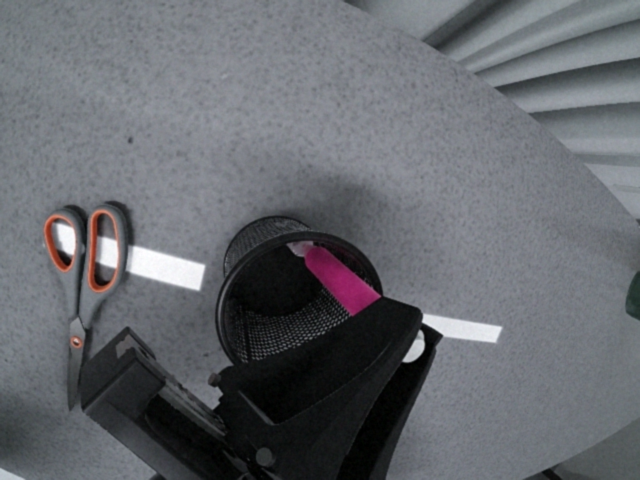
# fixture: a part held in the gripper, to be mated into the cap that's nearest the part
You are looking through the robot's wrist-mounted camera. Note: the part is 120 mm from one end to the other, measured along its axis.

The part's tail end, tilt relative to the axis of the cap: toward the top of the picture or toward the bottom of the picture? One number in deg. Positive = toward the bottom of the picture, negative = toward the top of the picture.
8
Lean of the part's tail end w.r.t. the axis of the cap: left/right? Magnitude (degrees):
right, 7°
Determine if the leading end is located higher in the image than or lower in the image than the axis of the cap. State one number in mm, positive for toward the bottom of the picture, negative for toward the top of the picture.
0
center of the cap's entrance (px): (302, 245)
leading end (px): (304, 246)
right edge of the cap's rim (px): (313, 244)
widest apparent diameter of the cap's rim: 21 px
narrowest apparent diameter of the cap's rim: 20 px
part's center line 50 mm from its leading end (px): (336, 277)
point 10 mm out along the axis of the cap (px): (306, 248)
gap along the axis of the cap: 4 mm
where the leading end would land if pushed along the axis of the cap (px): (302, 244)
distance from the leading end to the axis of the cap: 0 mm
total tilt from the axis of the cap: 11°
